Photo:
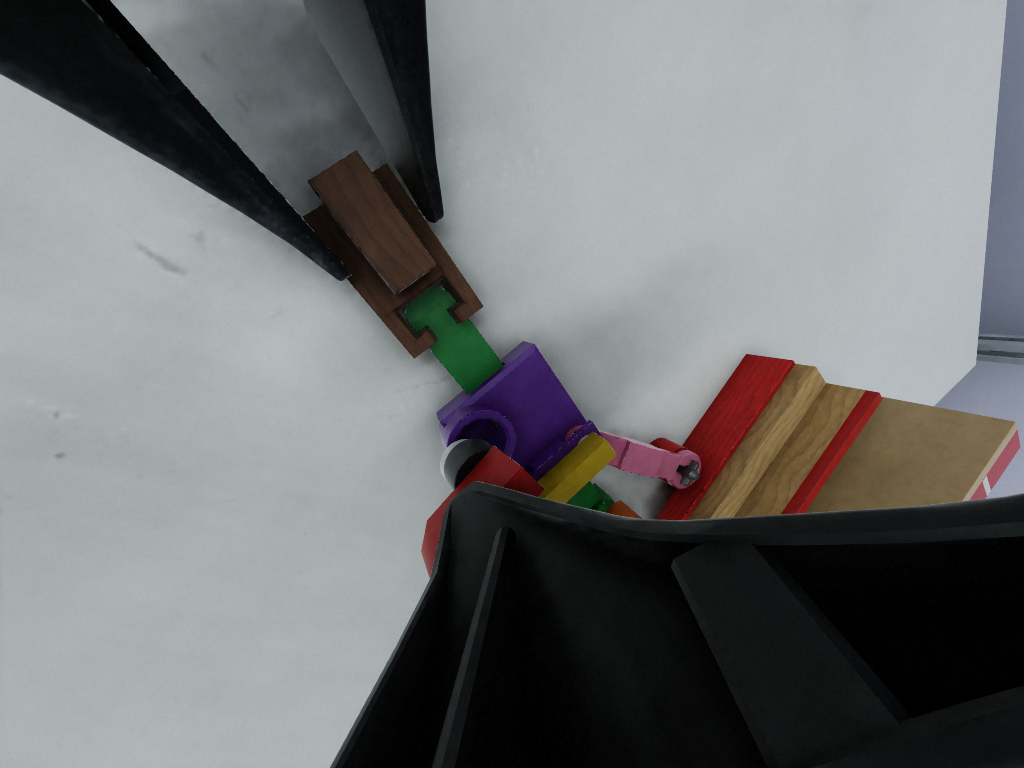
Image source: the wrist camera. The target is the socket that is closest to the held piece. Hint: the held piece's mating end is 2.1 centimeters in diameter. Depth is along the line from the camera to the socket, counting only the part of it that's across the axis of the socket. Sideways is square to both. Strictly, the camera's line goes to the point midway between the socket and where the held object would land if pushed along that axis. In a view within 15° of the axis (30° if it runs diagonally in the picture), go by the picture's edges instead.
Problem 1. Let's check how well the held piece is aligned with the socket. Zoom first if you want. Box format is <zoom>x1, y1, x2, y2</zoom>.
<zoom>350, 360, 550, 560</zoom>
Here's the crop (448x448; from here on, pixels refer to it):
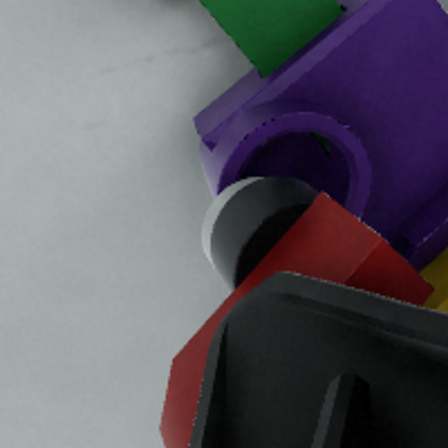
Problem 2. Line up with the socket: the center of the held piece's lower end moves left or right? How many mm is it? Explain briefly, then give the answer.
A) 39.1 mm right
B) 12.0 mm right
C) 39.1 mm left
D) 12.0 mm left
Leading end at [250, 224], socket at [297, 189]
Gap along the axis ≈ 3.6 mm
Pushed straight in, it lands at [246, 216]
Its miss has a component of 57.9 px left
Scale that way ≈ 4.83 px/mm
Offset = 57.9 / 4.83 = 12.0 mm
Final answer: B
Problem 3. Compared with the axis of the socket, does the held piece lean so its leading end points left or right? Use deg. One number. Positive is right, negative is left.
-8
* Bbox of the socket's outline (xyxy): [235, 130, 356, 245]
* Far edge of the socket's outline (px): [323, 236]
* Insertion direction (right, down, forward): [-0.34, -0.23, 0.91]
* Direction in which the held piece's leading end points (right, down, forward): [-0.44, -0.13, 0.89]
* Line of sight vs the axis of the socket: 28 degrees
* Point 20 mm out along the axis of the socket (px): [325, 231]
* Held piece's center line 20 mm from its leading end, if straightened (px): [272, 273]
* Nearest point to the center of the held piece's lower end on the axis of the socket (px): [302, 195]
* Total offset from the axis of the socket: 12.0 mm
